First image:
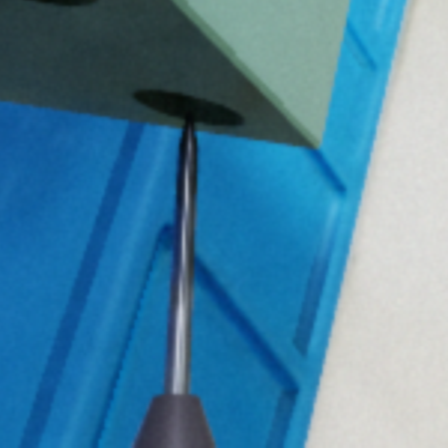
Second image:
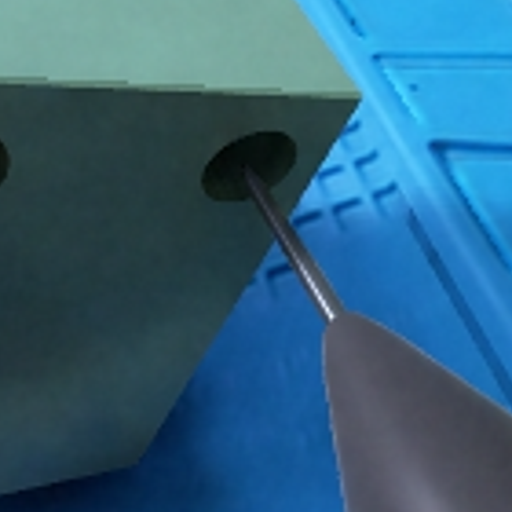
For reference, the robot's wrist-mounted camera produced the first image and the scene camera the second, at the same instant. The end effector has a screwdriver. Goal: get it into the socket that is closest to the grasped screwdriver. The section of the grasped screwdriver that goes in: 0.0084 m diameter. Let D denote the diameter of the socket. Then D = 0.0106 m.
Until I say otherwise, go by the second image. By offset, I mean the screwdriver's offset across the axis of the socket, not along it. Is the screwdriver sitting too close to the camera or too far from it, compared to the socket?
Too close
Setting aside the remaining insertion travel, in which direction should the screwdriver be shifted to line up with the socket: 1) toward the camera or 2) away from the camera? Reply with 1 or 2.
2
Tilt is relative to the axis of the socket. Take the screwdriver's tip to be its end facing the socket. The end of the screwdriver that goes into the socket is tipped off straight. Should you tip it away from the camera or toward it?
toward
